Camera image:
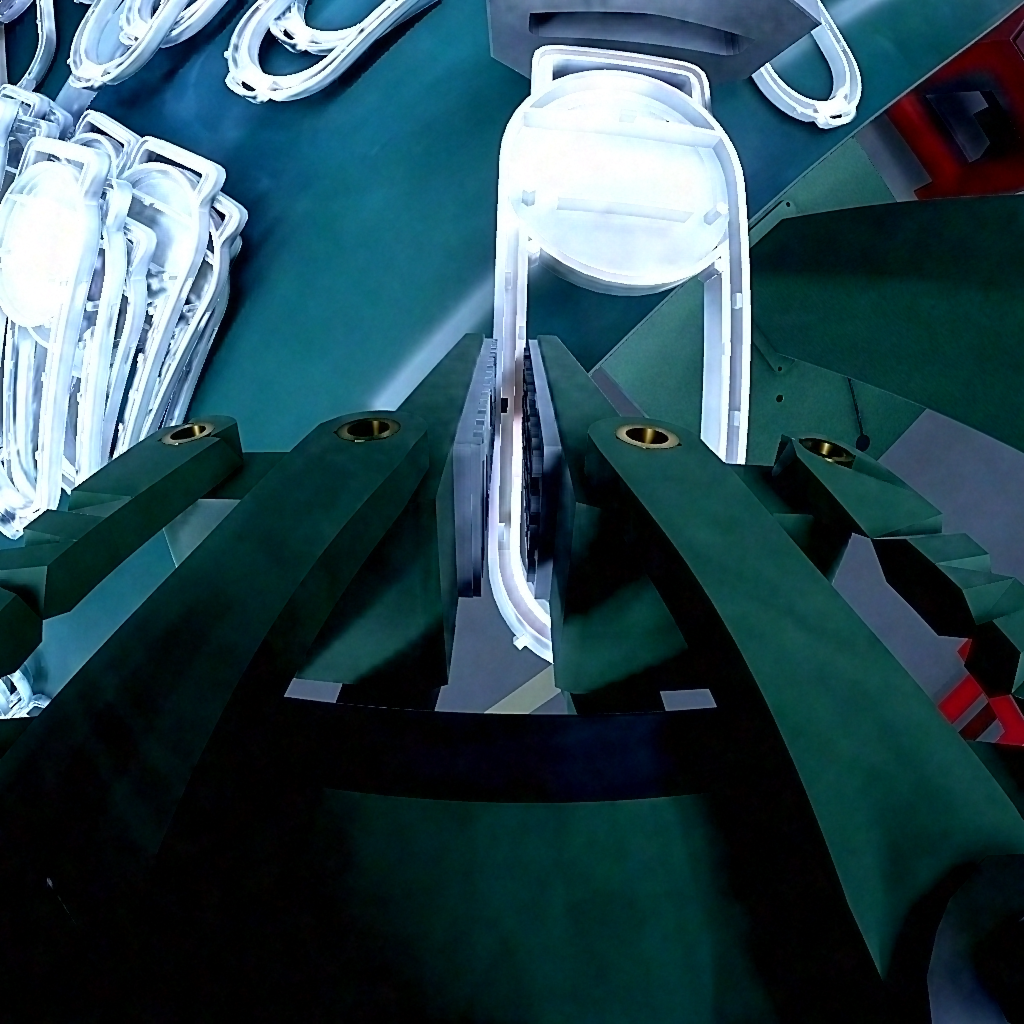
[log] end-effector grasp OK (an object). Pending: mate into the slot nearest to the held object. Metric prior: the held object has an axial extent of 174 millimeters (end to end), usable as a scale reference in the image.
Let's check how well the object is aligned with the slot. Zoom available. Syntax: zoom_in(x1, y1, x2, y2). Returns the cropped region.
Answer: zoom_in(380, 0, 980, 600)
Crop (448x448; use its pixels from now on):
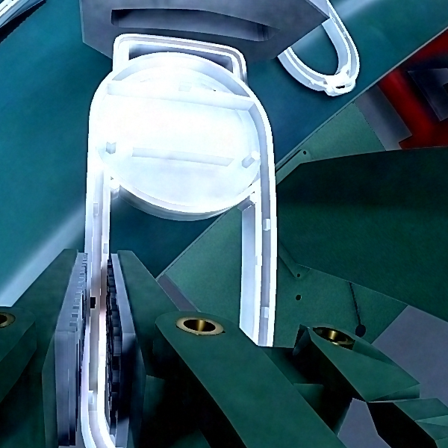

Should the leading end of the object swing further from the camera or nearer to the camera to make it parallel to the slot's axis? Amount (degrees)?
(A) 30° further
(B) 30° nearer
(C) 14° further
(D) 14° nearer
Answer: D
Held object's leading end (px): (178, 46)
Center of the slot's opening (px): (196, 21)
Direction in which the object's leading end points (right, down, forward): [0.03, -0.98, -0.19]
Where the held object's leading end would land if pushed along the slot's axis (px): (176, 22)
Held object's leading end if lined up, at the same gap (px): (199, 45)
